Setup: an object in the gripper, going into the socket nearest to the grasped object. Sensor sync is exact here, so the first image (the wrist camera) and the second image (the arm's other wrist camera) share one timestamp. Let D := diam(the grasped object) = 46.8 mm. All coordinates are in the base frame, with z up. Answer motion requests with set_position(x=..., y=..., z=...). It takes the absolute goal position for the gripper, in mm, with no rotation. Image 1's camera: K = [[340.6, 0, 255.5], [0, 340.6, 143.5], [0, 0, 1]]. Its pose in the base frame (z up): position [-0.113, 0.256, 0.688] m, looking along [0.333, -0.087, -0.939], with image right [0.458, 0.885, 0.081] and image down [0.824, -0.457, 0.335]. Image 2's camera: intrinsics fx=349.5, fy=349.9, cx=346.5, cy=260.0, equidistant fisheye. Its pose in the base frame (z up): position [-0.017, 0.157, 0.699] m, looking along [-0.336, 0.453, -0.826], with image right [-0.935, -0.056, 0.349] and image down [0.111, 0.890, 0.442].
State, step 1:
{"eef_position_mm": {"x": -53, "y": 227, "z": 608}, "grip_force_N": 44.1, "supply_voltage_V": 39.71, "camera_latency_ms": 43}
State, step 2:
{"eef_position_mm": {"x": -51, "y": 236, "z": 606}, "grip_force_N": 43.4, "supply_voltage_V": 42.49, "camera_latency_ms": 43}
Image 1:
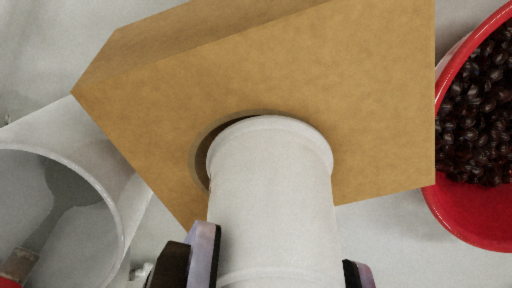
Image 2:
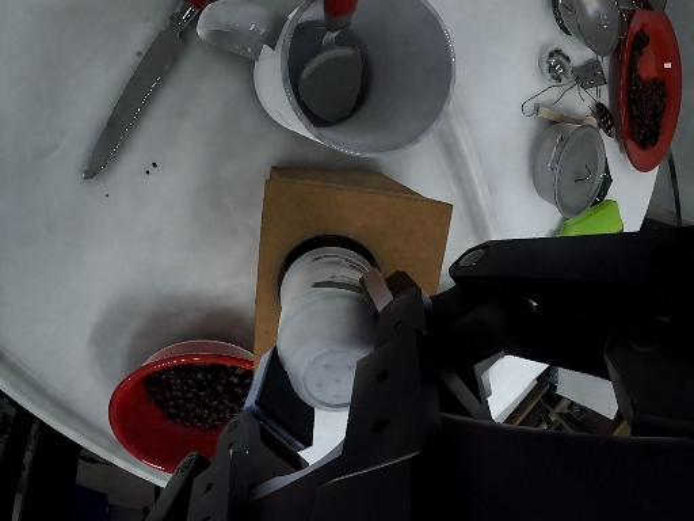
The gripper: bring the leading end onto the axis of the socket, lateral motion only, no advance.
set_position(x=-51, y=232, z=605)
